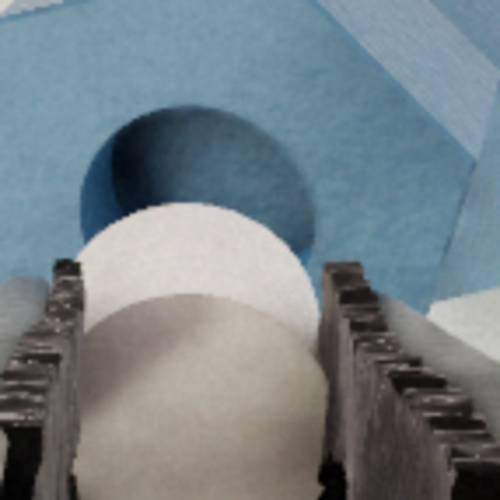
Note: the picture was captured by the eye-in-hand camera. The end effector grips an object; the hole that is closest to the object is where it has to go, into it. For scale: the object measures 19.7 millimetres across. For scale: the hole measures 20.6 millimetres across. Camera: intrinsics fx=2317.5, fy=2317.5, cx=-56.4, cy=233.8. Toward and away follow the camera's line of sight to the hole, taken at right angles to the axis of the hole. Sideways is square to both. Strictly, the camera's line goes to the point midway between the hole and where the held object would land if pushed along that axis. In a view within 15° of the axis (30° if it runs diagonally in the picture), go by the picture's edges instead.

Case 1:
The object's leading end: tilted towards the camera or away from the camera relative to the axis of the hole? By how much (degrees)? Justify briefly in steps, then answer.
Leading end at [185, 330]
20 mm back along its center line: [188, 431]
If it were straight, that would be at [127, 444]
The difference has a component of 38.0 px towards the camera
At about 13.27 px/mm, that's 38.0 / 13.27 = 2.9 mm
Its rear end leans asin(2.9 / 20) = 8° that way, so its leading end points away from the camera
Final answer: 8° away
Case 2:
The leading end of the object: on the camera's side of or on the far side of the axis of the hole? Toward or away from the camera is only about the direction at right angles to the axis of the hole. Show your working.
Leading end at [185, 330], hole at [195, 219]
Gap along the axis ≈ 28.3 mm
Pushed straight in, it lands at [250, 203]
Its miss has a component of 40.5 px towards the camera
Scale that way ≈ 10.79 px/mm
Offset = 40.5 / 10.79 = 3.8 mm
Final answer: camera's side
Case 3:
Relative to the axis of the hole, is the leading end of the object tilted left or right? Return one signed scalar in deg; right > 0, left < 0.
-9
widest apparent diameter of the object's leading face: 266 px
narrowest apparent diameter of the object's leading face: 248 px
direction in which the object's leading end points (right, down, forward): [0.09, -0.30, 0.95]
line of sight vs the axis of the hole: 23°
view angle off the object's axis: 20°
